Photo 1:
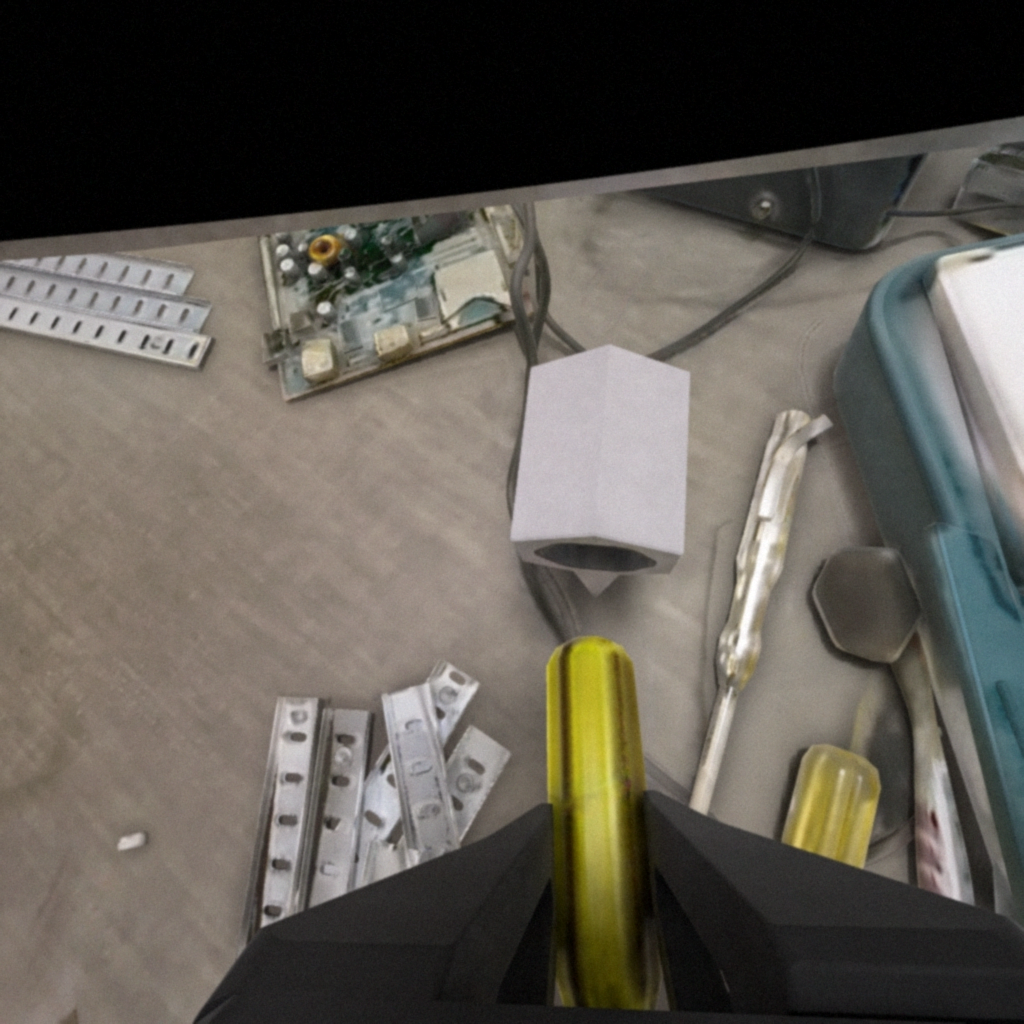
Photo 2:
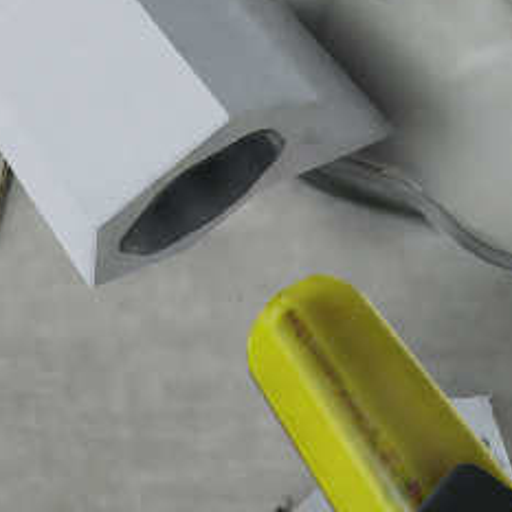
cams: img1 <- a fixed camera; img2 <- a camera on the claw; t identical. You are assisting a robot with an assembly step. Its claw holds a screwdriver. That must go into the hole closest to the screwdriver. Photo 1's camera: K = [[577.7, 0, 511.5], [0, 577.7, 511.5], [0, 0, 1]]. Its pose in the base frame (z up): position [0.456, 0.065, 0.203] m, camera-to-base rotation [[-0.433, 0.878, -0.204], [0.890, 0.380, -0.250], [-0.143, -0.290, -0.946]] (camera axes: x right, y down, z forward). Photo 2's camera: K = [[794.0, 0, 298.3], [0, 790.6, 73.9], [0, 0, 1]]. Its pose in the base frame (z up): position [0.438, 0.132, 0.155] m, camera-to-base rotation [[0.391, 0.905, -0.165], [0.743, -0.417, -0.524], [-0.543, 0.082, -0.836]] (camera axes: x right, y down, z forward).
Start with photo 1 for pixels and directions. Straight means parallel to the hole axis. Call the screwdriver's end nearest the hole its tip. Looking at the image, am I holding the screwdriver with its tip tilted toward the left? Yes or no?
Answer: Yes

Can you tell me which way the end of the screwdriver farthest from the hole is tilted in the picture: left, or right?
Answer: Right

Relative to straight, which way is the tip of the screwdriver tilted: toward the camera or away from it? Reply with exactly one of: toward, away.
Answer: away

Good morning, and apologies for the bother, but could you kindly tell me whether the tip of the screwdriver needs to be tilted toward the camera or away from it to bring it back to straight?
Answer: Toward

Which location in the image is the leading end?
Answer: (587, 640)

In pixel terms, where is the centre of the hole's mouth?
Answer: (594, 558)

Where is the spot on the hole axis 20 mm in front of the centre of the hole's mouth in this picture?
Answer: (588, 643)

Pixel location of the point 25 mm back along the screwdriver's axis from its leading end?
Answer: (595, 757)

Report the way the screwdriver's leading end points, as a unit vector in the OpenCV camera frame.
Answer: [-0.01, -0.88, 0.47]

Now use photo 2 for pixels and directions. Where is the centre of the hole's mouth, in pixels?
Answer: (206, 193)

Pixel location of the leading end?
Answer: (282, 301)

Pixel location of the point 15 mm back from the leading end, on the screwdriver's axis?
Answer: (347, 389)

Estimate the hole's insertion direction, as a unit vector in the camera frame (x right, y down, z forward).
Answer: [-0.61, -0.72, 0.33]

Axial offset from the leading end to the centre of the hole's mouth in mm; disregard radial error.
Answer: 19.4 mm

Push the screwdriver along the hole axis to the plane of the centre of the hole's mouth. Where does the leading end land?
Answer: (203, 195)

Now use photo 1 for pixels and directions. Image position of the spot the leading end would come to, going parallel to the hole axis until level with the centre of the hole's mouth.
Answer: (593, 557)
